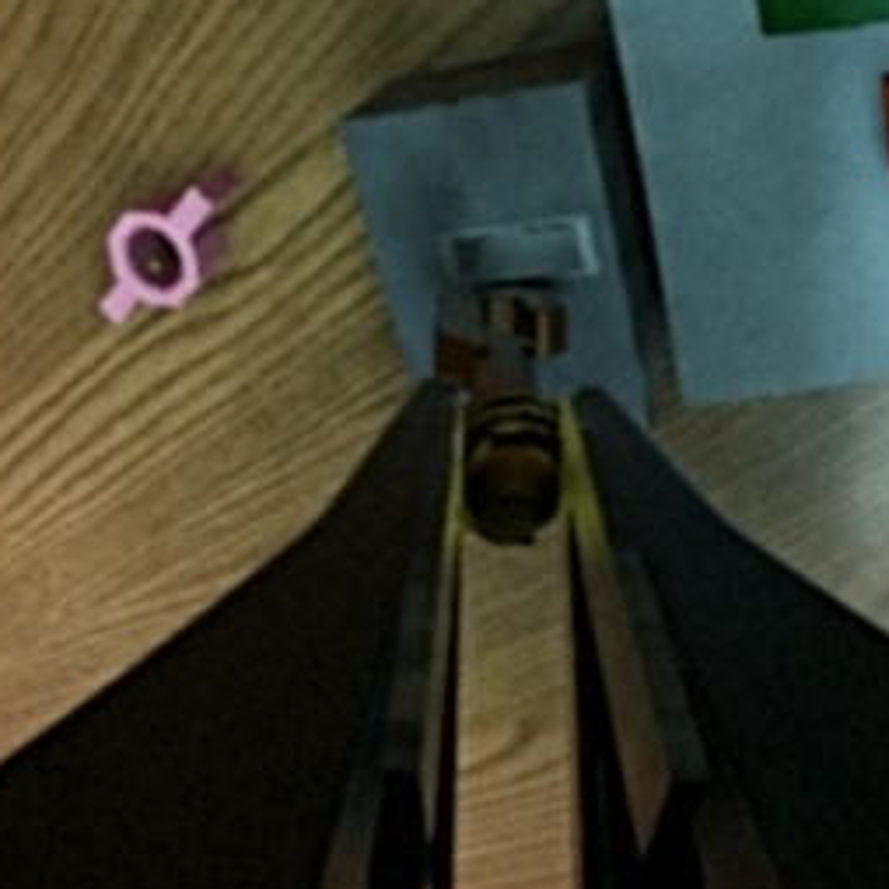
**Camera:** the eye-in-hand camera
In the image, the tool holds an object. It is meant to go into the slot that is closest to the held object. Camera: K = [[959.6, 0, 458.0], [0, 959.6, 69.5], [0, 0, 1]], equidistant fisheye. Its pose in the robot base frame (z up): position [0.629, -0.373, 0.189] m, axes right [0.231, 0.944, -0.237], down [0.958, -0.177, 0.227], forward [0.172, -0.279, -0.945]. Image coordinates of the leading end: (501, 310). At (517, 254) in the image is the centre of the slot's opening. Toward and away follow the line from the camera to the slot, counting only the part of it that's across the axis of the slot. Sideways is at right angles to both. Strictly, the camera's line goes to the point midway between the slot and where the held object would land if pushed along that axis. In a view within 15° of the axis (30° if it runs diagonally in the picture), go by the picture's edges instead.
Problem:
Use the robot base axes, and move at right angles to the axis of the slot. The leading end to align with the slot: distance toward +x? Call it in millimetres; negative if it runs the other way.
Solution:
-8.9
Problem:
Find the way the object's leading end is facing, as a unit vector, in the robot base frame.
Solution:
[0.15, -0.25, -0.96]
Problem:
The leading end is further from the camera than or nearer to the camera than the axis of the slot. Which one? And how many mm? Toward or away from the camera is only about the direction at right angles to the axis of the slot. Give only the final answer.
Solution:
Further, 9.8 mm
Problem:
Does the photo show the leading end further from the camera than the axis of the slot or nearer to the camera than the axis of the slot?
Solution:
Further
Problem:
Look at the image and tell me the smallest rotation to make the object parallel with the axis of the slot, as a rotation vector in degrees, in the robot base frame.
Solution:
[15, 9, 0]
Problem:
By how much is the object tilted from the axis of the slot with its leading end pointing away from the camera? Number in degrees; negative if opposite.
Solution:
+16
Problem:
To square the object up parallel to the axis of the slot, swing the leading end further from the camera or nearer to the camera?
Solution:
Nearer
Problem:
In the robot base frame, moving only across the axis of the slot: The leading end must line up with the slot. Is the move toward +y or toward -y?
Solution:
+y
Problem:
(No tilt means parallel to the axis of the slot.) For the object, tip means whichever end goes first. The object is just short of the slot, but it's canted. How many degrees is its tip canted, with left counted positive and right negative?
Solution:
+7°
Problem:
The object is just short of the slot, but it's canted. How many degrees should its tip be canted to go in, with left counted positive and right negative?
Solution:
-7°
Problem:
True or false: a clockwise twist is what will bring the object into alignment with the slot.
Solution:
False
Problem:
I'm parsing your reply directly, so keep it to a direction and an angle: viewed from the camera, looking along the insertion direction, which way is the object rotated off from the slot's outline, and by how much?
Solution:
clockwise 11°
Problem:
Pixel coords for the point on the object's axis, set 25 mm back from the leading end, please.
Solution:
(504, 355)
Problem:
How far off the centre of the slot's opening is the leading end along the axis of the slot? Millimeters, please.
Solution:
2.5 mm
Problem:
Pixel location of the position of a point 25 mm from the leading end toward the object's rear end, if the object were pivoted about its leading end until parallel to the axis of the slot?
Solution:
(468, 385)
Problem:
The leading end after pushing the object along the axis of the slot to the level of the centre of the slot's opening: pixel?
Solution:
(504, 303)
